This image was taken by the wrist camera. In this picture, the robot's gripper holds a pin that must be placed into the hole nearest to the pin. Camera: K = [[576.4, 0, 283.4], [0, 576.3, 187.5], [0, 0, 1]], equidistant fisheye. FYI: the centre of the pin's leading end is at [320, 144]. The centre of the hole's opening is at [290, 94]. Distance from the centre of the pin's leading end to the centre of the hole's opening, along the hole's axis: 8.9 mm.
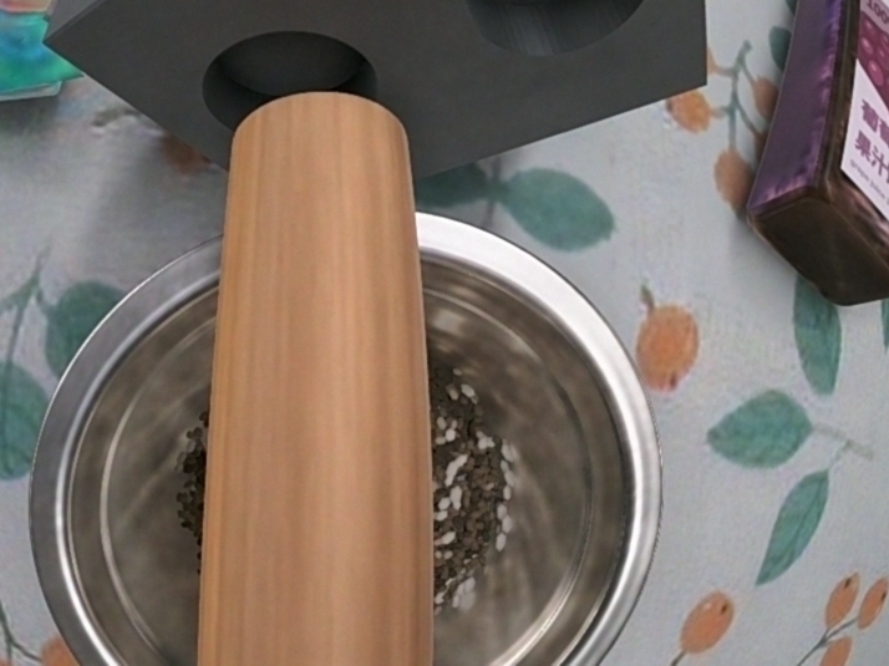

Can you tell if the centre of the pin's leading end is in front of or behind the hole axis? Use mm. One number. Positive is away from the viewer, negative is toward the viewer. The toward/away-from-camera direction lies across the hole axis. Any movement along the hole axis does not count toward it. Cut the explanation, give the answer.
1.1
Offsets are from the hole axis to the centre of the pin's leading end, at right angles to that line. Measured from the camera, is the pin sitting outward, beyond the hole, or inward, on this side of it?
Outward
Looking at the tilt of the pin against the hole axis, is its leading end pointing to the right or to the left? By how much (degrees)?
0.5° right
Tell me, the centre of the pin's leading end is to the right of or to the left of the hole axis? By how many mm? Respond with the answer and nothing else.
4.4 mm right
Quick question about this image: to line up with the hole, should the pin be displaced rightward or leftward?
It should be displaced leftward.
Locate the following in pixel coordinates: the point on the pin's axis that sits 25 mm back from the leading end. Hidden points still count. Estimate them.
[321, 303]
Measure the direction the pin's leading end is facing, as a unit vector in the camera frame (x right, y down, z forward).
[0.02, -0.86, 0.50]
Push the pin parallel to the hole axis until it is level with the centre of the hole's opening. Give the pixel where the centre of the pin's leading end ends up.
[318, 98]
